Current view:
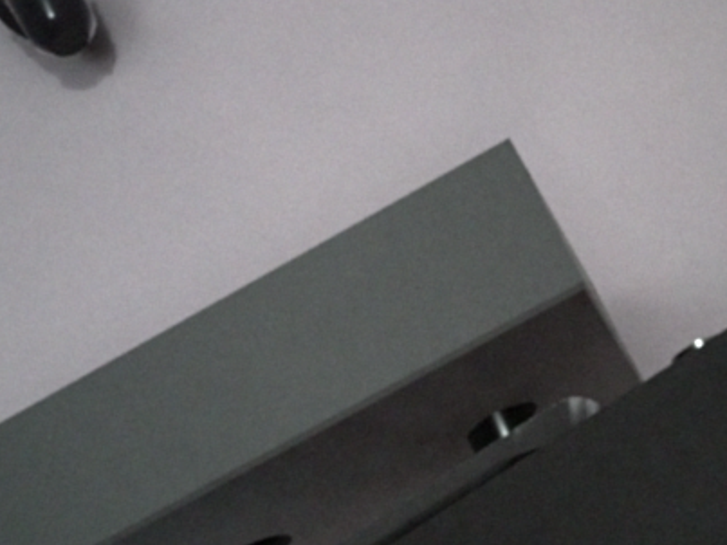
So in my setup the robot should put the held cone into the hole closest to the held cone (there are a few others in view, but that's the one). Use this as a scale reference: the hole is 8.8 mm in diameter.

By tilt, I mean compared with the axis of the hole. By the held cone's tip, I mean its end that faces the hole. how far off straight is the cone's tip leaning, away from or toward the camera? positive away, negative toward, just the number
+6°

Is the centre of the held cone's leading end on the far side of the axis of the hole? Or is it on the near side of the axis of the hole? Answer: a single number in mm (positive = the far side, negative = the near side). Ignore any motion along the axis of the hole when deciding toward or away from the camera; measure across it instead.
-1.5

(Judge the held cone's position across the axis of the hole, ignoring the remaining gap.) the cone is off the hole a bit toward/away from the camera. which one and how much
toward, 1.5 mm

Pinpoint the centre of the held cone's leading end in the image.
(499, 423)

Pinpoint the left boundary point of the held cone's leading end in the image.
(467, 439)

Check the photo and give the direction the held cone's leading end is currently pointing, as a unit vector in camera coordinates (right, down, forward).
[-0.40, -0.82, 0.41]

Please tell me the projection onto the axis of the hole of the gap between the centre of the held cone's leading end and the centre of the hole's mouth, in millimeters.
0.5 mm

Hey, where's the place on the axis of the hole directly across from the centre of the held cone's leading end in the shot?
(504, 426)

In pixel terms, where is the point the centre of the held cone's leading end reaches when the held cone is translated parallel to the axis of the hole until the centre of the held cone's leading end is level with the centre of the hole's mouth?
(497, 420)
